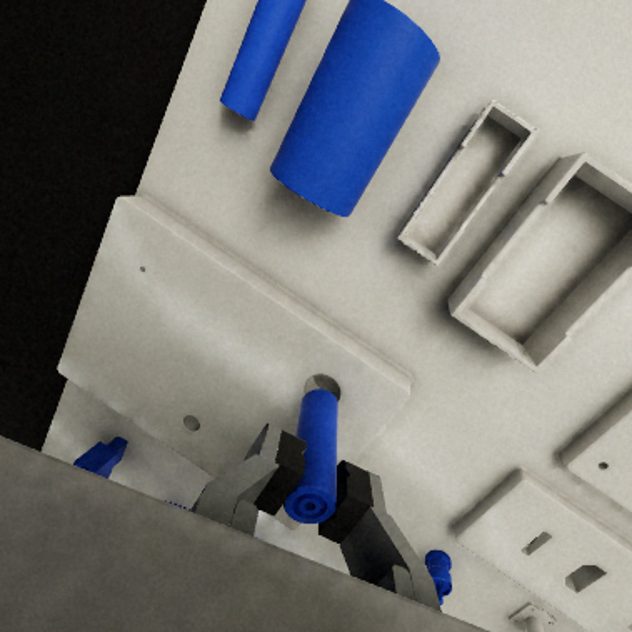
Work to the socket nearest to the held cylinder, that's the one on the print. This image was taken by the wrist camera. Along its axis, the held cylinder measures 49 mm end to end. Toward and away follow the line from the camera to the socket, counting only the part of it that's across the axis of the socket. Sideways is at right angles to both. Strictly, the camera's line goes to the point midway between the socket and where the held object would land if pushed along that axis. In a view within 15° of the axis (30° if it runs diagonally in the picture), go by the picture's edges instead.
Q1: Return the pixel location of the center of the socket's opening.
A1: x=322, y=391
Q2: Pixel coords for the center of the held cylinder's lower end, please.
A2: x=319, y=404
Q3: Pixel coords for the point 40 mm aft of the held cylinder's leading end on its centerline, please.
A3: x=312, y=481
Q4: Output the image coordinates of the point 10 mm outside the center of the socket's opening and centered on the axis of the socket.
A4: x=315, y=404
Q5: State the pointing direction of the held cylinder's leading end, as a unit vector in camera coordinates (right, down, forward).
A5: [-0.03, -0.36, 0.93]
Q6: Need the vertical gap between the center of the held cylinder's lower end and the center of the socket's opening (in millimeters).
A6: 4.8 mm
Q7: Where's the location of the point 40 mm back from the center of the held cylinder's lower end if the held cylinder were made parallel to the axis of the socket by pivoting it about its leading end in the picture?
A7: x=285, y=472
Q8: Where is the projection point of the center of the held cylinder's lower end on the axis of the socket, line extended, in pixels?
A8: x=319, y=397
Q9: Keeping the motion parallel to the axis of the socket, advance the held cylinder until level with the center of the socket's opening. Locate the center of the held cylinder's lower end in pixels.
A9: x=322, y=397
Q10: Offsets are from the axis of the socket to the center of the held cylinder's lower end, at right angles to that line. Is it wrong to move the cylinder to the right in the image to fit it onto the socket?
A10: Yes
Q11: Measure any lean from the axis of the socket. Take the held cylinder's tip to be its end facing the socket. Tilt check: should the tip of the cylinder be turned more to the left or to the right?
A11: right
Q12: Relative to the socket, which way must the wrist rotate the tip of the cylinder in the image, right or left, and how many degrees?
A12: Right, 13 degrees
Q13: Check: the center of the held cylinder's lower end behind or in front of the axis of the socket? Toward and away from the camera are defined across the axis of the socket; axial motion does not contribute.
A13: behind
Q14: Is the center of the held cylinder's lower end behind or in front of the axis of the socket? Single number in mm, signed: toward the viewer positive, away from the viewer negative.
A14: -3.0
